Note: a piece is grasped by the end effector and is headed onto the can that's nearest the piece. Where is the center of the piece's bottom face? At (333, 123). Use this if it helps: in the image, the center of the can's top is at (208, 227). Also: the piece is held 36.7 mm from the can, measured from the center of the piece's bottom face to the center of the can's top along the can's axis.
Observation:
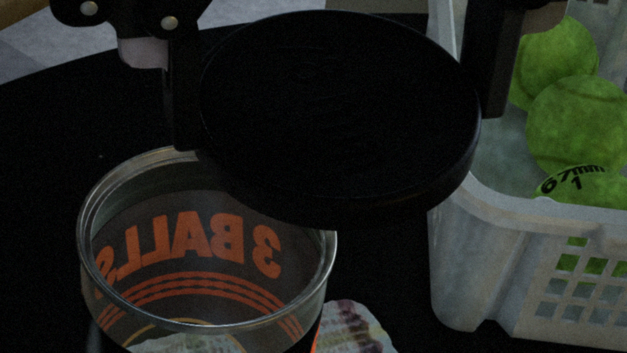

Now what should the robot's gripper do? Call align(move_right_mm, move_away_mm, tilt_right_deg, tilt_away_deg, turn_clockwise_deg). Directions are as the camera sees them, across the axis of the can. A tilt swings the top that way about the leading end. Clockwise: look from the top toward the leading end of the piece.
align(-31.2, -9.7, 3, 4, 0)
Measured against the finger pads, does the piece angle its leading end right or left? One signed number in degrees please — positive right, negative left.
-0.1
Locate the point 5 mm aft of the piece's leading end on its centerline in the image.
(334, 109)
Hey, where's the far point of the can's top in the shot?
(223, 143)
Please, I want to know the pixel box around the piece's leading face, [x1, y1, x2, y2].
[188, 31, 476, 231]
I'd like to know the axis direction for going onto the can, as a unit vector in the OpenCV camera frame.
[-0.12, 0.73, 0.67]
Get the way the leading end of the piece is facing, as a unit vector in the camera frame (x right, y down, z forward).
[-0.06, 0.69, 0.72]
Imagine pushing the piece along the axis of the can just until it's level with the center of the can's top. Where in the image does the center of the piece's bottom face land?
(317, 217)
